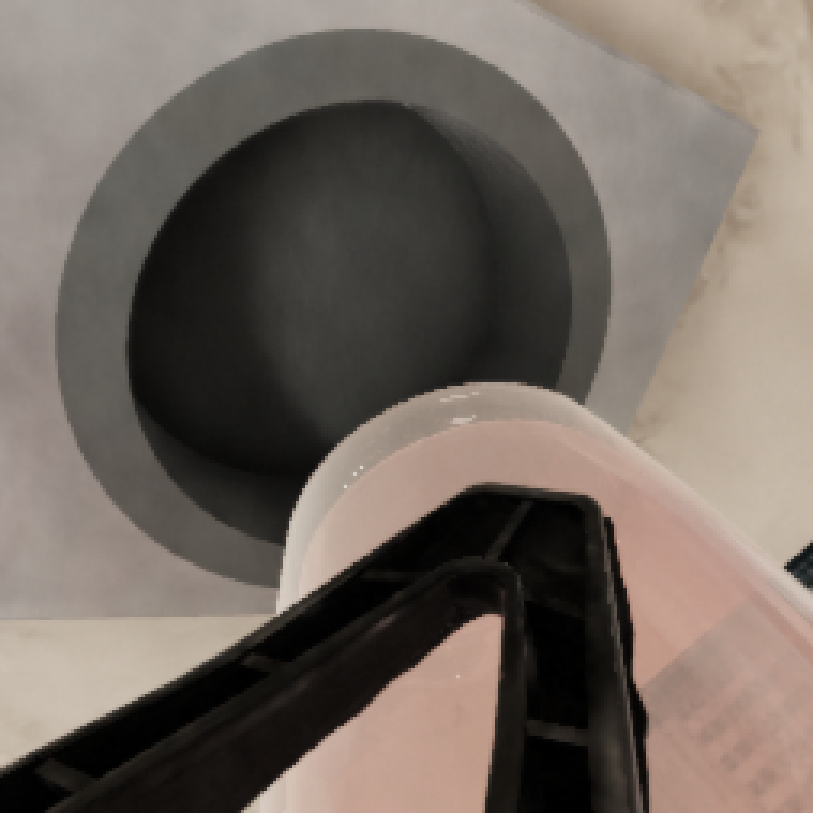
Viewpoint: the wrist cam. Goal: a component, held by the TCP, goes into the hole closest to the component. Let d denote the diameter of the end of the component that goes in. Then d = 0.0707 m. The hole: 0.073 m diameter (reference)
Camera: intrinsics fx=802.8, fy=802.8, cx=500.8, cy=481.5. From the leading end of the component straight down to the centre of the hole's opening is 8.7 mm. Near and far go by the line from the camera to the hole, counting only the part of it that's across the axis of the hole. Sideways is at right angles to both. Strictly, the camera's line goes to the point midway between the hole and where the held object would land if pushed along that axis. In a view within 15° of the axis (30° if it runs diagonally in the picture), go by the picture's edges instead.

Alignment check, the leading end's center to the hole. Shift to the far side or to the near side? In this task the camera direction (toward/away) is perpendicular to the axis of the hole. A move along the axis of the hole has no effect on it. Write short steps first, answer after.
Leading end at (463, 528), hole at (379, 354)
Gap along the axis ≈ 8.7 mm
Pushed straight in, it lands at (441, 503)
Its miss has a component of 150.8 px to the far side
Scale that way ≈ 4.72 px/mm
Offset = 150.8 / 4.72 = 31.9 mm
=> near side
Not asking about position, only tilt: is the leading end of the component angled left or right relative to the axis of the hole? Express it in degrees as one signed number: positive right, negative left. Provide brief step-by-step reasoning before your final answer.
Leading end at (463, 528)
10 mm back along its center line: (479, 566)
If it were straight, that would be at (490, 559)
The difference has a component of 13.1 px left
At about 5.98 px/mm, that's 13.1 / 5.98 = 2.2 mm
Its rear end leans asin(2.2 / 10) = 13° that way, so its leading end points right
=> 13
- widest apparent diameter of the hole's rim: 470 px
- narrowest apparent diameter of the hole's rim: 420 px
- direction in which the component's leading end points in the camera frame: [-0.30, -0.59, 0.75]
